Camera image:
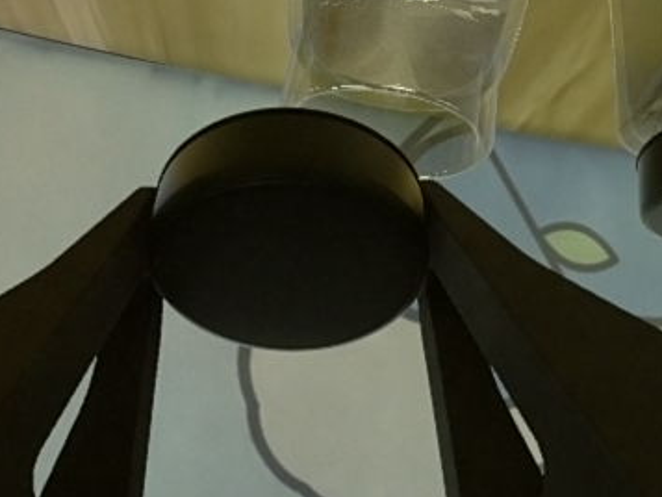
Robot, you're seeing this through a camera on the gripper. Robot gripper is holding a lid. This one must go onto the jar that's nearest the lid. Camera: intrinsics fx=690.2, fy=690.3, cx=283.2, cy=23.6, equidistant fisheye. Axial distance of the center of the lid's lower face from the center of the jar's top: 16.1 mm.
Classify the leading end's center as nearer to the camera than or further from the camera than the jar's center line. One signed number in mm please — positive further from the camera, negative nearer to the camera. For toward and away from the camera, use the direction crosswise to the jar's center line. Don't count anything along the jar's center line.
-0.3
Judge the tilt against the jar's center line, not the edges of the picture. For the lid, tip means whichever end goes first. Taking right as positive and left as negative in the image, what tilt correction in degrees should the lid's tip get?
8°
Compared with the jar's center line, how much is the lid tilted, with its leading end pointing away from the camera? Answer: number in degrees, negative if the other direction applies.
28
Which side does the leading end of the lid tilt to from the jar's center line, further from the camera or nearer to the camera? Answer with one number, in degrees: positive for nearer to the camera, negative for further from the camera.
-28
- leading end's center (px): (289, 214)
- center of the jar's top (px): (384, 140)
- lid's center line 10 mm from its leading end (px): (287, 260)
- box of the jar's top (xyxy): [276, 85, 493, 183]
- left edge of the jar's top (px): (276, 121)
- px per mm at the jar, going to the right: 5.8
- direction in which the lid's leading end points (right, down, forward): [0.04, -0.48, 0.87]
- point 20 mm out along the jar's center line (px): (366, 252)
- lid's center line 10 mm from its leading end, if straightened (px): (276, 272)
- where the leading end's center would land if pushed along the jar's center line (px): (308, 126)
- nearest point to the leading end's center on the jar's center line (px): (370, 229)
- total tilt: 29 degrees
